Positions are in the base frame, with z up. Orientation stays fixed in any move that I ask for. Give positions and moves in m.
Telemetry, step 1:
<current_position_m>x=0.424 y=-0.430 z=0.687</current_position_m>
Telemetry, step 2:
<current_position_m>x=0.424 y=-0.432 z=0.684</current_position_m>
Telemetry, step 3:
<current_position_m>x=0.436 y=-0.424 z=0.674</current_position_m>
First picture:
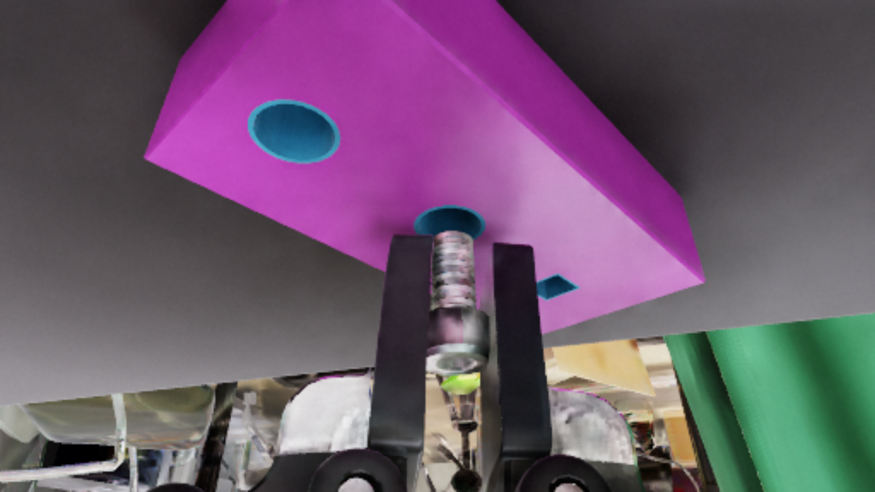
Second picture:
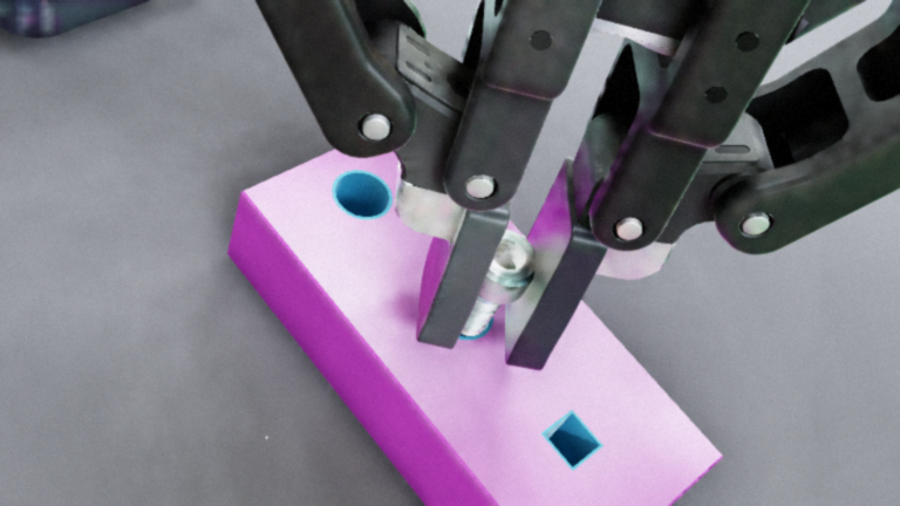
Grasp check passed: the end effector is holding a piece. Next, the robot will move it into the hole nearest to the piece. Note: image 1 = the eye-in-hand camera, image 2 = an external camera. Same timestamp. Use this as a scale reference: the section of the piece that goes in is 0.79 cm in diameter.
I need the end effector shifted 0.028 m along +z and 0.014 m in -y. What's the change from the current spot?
x=0.000 y=-0.014 z=0.028
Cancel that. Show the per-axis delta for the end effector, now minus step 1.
x=0.012 y=0.006 z=-0.013
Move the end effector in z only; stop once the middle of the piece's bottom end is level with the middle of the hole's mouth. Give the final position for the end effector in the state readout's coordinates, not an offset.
x=0.436 y=-0.424 z=0.672
